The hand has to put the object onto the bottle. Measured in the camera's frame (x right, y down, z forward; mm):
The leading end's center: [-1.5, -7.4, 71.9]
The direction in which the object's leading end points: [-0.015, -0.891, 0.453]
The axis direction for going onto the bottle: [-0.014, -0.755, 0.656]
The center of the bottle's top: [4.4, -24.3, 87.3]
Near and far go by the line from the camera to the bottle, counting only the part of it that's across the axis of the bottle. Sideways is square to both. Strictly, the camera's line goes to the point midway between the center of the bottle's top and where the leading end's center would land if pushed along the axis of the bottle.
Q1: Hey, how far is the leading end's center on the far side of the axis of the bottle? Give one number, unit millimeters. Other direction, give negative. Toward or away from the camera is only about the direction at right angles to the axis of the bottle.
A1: -0.9

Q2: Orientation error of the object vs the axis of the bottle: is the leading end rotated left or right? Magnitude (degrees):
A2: right, 1°

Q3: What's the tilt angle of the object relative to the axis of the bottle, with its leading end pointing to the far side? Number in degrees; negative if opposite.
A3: -14

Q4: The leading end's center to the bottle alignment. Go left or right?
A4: right
